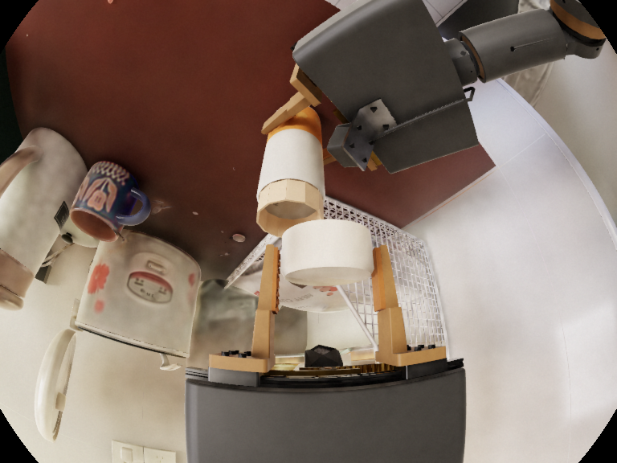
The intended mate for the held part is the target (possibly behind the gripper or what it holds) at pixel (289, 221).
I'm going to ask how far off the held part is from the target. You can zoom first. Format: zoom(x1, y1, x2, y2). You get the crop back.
zoom(220, 110, 470, 360)
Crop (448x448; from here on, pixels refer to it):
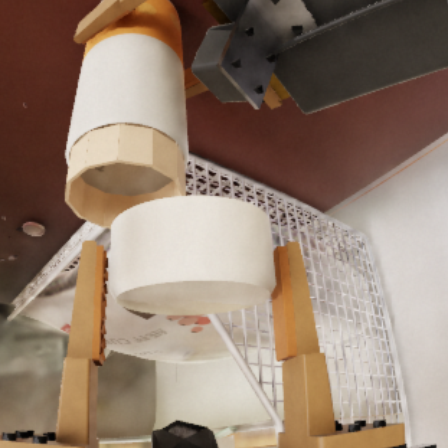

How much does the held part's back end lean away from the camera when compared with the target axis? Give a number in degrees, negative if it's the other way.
9

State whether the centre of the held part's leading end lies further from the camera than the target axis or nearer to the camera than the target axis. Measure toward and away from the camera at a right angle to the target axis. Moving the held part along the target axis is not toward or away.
nearer

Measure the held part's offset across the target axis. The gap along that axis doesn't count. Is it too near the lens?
Yes

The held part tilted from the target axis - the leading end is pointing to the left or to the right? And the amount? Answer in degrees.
left, 1°

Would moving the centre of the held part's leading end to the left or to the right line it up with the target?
left

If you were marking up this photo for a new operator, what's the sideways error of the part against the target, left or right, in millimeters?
Right, 23 mm
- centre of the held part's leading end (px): x=190, y=230
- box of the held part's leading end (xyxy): [111, 195, 269, 255]
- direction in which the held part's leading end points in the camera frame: [-0.01, -0.92, 0.40]
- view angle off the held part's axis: 68°

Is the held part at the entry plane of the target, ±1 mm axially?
no
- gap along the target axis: 25 mm
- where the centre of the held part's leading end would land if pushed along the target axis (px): x=188, y=170
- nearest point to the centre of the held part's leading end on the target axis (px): x=121, y=256
